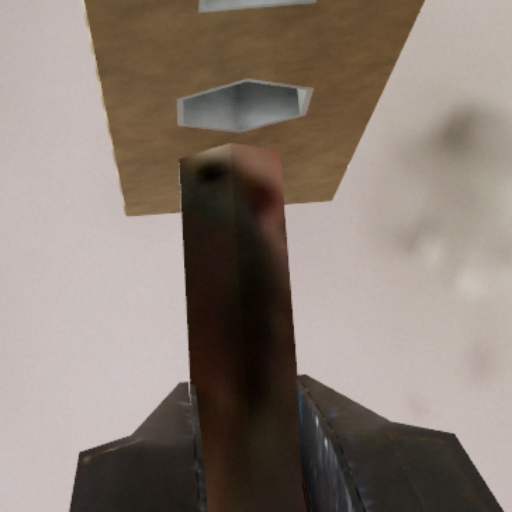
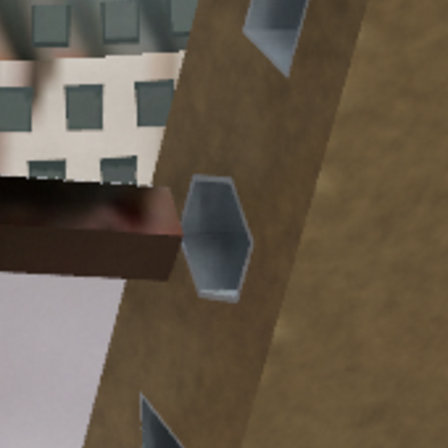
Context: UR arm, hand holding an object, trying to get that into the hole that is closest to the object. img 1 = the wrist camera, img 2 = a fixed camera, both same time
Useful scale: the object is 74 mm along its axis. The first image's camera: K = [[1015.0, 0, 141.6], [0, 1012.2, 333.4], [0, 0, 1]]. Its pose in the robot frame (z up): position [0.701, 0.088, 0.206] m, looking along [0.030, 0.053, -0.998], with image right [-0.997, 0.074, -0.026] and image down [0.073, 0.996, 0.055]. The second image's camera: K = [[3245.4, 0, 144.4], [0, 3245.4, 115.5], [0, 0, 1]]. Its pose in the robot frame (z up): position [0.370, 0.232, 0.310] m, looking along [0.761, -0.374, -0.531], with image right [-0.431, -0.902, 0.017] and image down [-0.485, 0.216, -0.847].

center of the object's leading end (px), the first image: (228, 165)
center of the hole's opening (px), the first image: (243, 107)
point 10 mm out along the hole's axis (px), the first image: (249, 176)
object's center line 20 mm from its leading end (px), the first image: (242, 305)
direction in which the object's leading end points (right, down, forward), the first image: [-0.07, -0.96, 0.26]
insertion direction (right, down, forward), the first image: [-0.07, -0.98, 0.18]
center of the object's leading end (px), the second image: (153, 232)
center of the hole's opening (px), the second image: (215, 238)
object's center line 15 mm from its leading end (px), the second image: (56, 228)
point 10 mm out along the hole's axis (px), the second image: (149, 240)
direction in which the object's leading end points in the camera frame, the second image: [0.85, 0.06, 0.53]
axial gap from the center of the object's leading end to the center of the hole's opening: 8.0 mm
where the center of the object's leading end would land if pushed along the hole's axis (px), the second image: (205, 230)
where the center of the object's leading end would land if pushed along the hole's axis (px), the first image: (223, 110)

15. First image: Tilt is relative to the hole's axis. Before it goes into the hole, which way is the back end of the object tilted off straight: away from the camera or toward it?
The back end is tilted 5° toward the camera.

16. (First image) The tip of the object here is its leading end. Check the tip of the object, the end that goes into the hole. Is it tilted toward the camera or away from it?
Away from it

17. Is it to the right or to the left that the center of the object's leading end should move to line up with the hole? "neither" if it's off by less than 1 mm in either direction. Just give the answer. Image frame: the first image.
right

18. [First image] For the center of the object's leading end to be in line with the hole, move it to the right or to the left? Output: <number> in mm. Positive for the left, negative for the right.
-2.7
